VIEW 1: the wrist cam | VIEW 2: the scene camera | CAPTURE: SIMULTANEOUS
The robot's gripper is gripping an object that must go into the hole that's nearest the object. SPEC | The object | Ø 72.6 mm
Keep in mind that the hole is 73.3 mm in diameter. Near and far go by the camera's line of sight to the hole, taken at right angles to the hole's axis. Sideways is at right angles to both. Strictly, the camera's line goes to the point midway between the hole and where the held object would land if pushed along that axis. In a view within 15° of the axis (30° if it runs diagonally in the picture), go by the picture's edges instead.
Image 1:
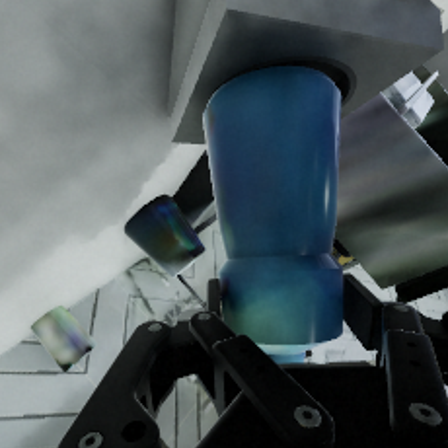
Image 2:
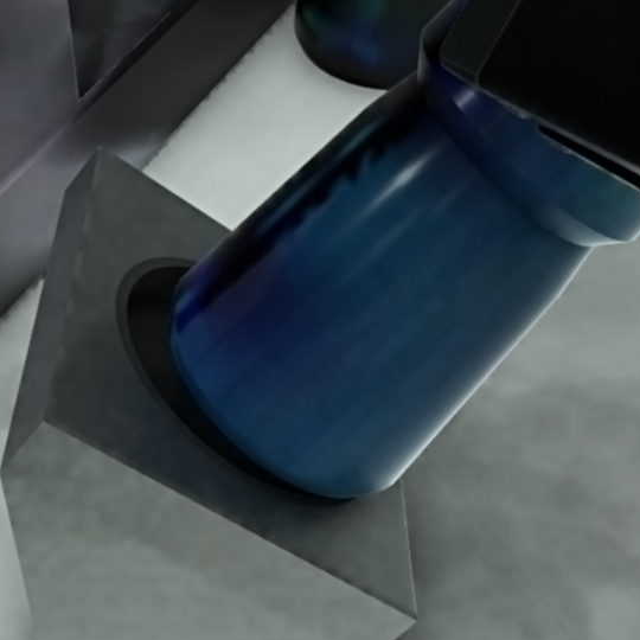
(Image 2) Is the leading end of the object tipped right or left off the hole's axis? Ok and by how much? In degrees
0°
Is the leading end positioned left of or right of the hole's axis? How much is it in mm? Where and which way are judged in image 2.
right, 7.3 mm
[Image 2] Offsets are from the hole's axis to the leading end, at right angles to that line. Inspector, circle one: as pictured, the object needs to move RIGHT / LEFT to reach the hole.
Left
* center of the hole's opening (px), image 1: x=278, y=104
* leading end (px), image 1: x=268, y=104
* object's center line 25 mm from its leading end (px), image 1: x=271, y=150
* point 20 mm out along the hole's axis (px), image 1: x=280, y=139
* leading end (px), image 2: x=279, y=390
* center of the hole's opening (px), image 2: x=251, y=376
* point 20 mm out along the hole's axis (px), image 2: x=300, y=325
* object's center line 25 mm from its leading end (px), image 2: x=343, y=325
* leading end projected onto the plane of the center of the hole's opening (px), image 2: x=274, y=395
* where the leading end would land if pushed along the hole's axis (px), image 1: x=268, y=101
